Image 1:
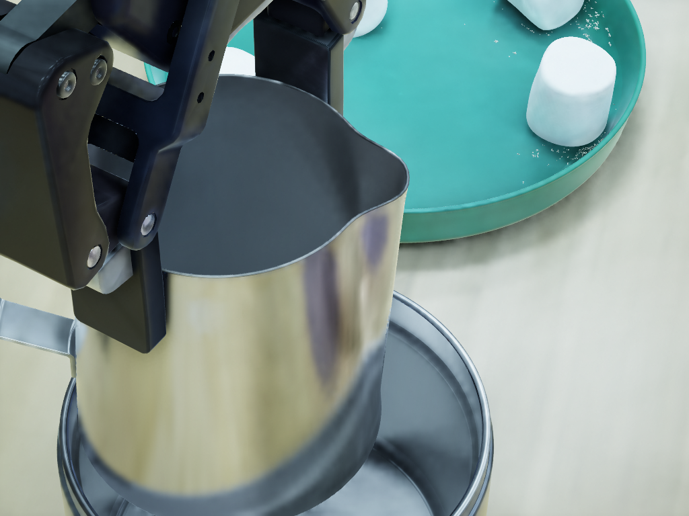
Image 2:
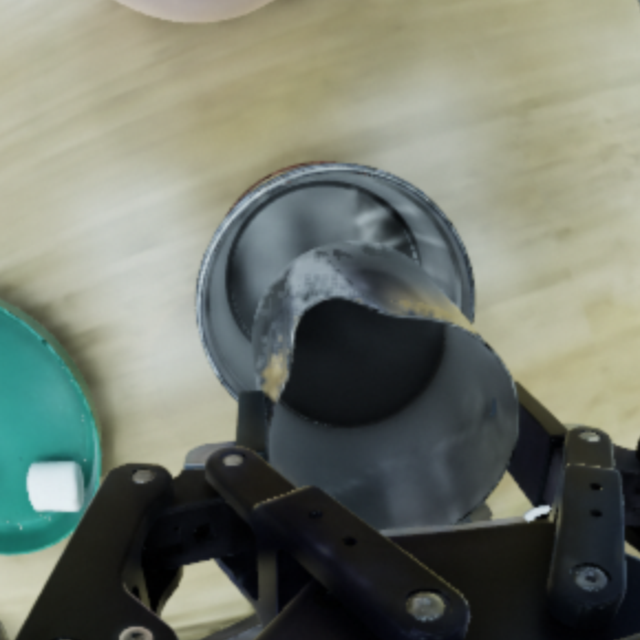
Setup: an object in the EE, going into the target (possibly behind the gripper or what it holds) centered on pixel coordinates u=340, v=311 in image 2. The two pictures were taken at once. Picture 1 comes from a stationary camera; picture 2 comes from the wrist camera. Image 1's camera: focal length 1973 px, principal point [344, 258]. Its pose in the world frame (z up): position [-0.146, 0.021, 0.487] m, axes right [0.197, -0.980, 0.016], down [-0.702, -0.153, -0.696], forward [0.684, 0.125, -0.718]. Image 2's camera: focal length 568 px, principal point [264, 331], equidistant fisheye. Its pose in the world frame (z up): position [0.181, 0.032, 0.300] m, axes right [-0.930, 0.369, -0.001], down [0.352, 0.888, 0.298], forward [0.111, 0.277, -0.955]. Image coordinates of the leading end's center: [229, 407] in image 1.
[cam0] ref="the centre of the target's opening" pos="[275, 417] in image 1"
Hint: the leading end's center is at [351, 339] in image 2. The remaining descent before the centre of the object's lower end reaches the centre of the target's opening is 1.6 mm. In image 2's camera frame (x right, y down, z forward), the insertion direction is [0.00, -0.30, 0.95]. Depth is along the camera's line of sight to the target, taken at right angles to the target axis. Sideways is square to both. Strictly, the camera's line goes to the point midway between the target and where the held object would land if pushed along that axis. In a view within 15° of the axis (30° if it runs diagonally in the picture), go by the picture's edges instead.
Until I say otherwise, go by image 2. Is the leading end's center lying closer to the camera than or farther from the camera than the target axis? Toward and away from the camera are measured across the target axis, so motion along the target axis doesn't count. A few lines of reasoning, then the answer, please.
Image 2: leading end at [351, 339], target at [340, 311]
Image 1: leading end at [229, 407], target at [275, 417]
Let g be the gap along the axis, d the offset away from image 2's camera, and s the offset to the right in image 2
s ≈ -0.5 mm
In image 2 it looks 12.1 mm out along the axis: 0.29 g + 0.96 d = 12.1
In image 1 it looks 2.8 mm out along the axis: 0.64 g + 0.12 d - 0.76 s = 2.8
Solving: g = 1.5 mm, d = 12.2 mm
Answer: farther

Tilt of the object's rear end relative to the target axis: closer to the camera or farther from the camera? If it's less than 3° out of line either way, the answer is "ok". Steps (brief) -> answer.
If it were straight, the object would be seen about 20° from end-on
It's seen about 20° from end-on
Its rear end leans 20 - 20 = 0°
Answer: ok
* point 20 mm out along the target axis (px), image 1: [275, 367]
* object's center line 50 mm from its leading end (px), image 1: [224, 276]
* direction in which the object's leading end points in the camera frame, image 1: [-0.02, 0.70, 0.72]
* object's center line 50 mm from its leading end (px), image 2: [374, 389]
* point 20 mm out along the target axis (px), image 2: [347, 326]
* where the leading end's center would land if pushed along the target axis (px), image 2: [351, 338]
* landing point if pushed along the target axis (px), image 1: [230, 411]
